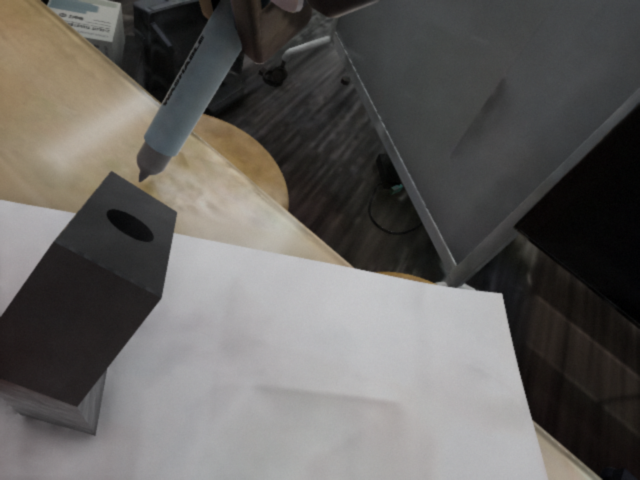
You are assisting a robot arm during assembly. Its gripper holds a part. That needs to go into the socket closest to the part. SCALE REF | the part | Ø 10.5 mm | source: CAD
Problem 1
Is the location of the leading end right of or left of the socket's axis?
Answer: Left
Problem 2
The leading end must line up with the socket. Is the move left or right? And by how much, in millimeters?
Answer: 5.4 mm right
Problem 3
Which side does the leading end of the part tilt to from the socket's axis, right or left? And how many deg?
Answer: 4° right
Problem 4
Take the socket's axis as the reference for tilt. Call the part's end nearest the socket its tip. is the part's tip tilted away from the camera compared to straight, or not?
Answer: yes
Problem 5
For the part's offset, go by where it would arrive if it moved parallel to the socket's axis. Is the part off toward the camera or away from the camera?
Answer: away from the camera
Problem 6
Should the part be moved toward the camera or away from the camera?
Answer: toward the camera
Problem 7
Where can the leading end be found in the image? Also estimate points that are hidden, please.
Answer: (139, 181)
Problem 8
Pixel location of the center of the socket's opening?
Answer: (130, 225)
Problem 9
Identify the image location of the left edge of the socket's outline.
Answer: (107, 211)
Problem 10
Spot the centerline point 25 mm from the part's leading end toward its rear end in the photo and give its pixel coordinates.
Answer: (177, 116)
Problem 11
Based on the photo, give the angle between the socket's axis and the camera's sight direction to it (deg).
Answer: 68
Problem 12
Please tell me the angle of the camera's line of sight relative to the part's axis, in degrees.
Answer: 58
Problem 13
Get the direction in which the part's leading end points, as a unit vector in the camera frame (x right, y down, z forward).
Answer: [-0.61, 0.68, 0.42]
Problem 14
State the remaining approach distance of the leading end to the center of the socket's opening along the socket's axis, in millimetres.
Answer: 12.2 mm
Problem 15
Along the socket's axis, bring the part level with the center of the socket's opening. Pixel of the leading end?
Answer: (117, 211)
